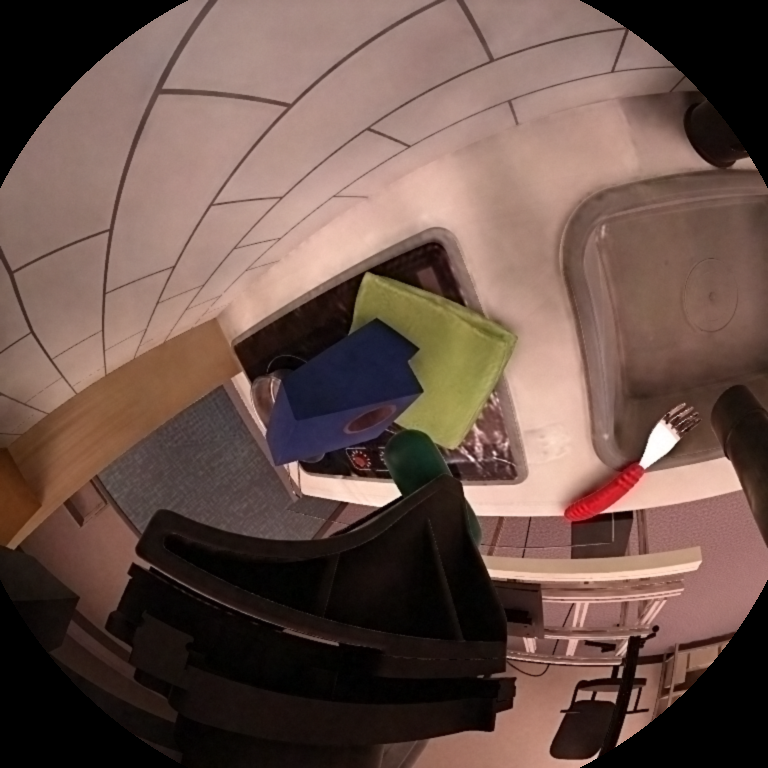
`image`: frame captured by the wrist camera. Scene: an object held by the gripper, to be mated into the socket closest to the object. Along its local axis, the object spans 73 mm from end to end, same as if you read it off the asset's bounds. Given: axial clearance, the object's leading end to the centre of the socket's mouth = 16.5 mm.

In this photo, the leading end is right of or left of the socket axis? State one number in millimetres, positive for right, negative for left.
9.9

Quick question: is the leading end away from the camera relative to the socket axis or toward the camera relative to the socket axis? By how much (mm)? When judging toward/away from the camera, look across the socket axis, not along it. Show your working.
Leading end at [397, 432], socket at [370, 419]
Gap along the axis ≈ 16.5 mm
Pushed straight in, it lands at [383, 404]
Its miss has a component of 7.9 px toward the camera
Scale that way ≈ 0.55 px/mm
Offset = 7.9 / 0.55 = 14.4 mm
=> Toward, 14.4 mm

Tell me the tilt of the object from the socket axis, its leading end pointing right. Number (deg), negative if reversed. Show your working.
Leading end at [397, 432]
20 mm back along its center line: [417, 468]
If it were straight, that would be at [416, 468]
The difference has a component of 1.4 px right
At about 2.07 px/mm, that's 1.4 / 2.07 = 0.7 mm
Its tail end leans asin(0.7 / 20) = 2° that way, so its leading end points left
=> -2

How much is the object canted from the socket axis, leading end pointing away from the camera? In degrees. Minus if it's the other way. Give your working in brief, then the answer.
If it were straight, the object would be seen about 78° from end-on
It's seen about 81° from end-on
Its tail end leans 81 - 78 = 3° away from the camera, so its leading end points toward the camera
=> -3
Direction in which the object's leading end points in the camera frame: [-0.46, -0.83, 0.32]
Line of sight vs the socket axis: 74°
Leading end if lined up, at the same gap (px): [382, 446]
